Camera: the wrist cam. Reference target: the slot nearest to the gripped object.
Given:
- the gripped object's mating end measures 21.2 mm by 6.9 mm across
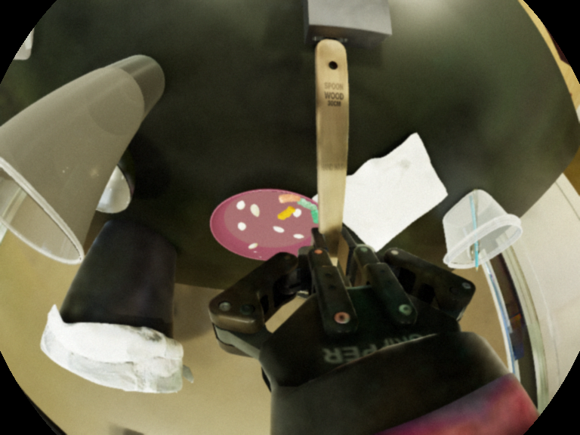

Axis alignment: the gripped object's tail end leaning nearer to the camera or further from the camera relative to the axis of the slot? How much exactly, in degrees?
4 deg nearer
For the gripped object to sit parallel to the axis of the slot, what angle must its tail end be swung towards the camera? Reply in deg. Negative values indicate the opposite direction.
-4
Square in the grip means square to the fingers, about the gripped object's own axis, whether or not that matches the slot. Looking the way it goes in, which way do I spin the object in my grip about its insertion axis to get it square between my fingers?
Counterclockwise
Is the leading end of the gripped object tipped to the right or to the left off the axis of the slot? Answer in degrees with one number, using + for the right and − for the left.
-1
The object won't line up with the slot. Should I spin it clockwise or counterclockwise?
Spin it 8° counterclockwise.
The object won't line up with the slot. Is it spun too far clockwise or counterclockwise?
It's spun 8° too far clockwise.
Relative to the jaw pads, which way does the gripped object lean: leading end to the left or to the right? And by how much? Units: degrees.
1 deg left
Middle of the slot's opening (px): (330, 39)
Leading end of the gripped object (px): (329, 40)
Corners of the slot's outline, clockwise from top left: (314, 36), (347, 38), (344, 42), (313, 40)
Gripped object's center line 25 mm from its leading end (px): (331, 73)
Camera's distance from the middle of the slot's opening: 16.4 cm
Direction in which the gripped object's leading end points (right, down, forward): [-0.02, -0.94, -0.34]
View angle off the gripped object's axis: 64 deg
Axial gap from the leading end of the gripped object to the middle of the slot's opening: 1.2 mm
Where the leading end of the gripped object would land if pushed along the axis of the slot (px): (329, 39)
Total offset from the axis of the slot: 0.2 mm
